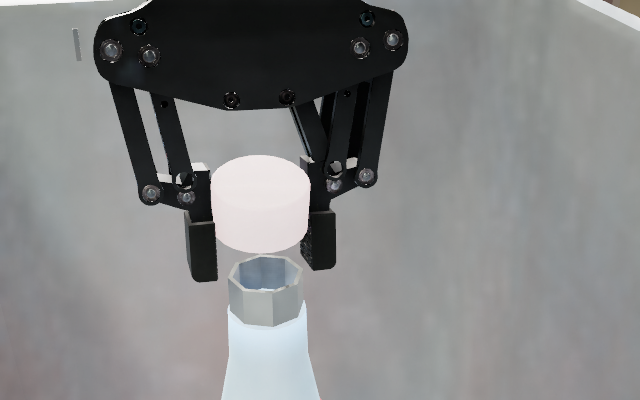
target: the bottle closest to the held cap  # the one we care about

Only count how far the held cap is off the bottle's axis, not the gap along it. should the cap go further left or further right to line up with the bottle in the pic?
further right
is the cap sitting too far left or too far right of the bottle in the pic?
too far left
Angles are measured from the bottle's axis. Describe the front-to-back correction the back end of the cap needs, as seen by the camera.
Leaning away from the camera
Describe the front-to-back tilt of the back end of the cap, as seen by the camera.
Leaning toward the camera
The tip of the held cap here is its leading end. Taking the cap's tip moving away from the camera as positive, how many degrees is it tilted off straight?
9°
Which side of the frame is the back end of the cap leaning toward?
Right
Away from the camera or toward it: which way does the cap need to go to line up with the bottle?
away
